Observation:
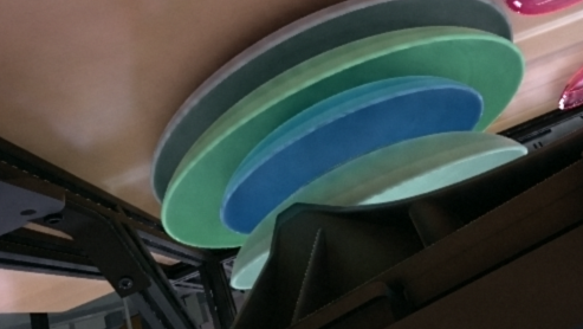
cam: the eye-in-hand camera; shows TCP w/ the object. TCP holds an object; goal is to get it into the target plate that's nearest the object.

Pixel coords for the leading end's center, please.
(358,184)
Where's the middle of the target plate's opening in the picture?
(355,176)
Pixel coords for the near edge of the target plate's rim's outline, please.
(330,122)
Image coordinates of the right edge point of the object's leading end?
(437,147)
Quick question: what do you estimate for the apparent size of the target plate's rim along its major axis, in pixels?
280
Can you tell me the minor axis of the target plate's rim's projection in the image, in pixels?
87
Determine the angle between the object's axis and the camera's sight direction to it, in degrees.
75
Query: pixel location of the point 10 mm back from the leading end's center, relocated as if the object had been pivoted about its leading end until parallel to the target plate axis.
(364,197)
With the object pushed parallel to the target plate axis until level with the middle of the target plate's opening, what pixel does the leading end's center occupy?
(352,172)
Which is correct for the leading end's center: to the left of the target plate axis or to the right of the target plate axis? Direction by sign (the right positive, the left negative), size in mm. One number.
-0.5
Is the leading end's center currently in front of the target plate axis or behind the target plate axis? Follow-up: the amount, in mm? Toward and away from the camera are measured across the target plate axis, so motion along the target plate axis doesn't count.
Unclear from this view: probably between 15.0 mm in front and 2.0 mm in front. A closer look or another angle would help.
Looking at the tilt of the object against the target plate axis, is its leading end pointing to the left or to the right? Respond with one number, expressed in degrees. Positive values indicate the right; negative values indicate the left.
0
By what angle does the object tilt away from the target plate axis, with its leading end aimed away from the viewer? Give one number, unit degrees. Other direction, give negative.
0
